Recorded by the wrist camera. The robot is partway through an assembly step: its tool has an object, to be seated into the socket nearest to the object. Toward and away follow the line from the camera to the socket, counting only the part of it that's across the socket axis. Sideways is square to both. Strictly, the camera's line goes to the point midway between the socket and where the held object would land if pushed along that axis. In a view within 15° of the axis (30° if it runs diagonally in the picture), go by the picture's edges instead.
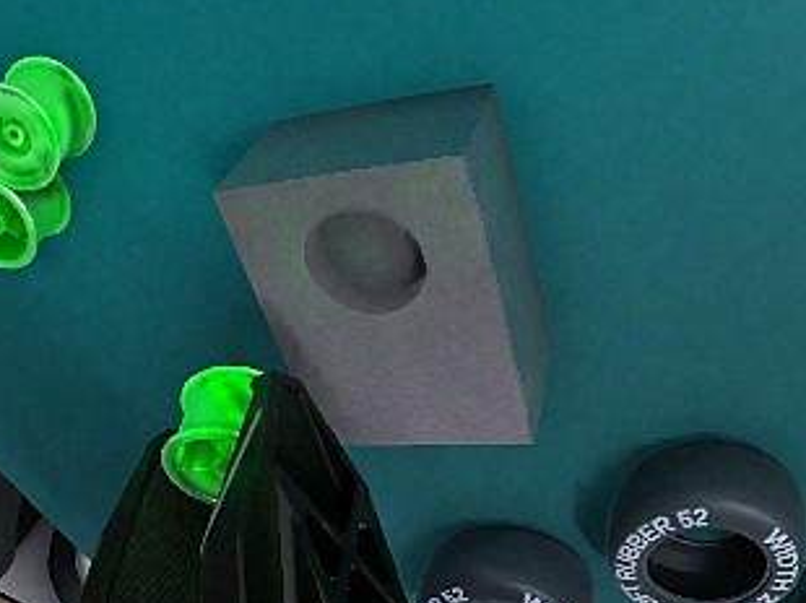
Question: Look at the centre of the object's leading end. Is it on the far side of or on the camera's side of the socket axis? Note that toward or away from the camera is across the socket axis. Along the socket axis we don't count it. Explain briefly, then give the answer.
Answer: Leading end at [245, 409], socket at [363, 262]
Gap along the axis ≈ 30.9 mm
Pushed straight in, it lands at [310, 294]
Its miss has a component of 53.3 px away from the camera
Scale that way ≈ 4.38 px/mm
Offset = 53.3 / 4.38 = 12.2 mm
Answer: far side
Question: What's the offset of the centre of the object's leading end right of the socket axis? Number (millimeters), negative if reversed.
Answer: -5.5
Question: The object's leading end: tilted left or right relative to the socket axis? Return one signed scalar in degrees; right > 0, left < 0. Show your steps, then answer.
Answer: Leading end at [245, 409]
10 mm back along its center line: [231, 461]
If it were straight, that would be at [219, 454]
The difference has a component of 13.6 px right
At about 6.78 px/mm, that's 13.6 / 6.78 = 2.0 mm
Its back end leans asin(2.0 / 10) = 12° that way, so its leading end points left
Answer: -12
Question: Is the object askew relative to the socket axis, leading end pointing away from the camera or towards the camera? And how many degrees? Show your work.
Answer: If it were straight, the object would be seen about 50° from end-on
It's seen about 52° from end-on
Its back end leans 52 - 50 = 2° away from the camera, so its leading end points towards the camera
Answer: 2° towards
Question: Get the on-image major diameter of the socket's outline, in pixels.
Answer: 126
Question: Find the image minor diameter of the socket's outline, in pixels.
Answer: 99
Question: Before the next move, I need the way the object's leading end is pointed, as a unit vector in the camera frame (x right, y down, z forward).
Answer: [0.15, -0.71, 0.68]
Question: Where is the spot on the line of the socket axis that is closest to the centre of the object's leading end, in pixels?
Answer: [303, 379]
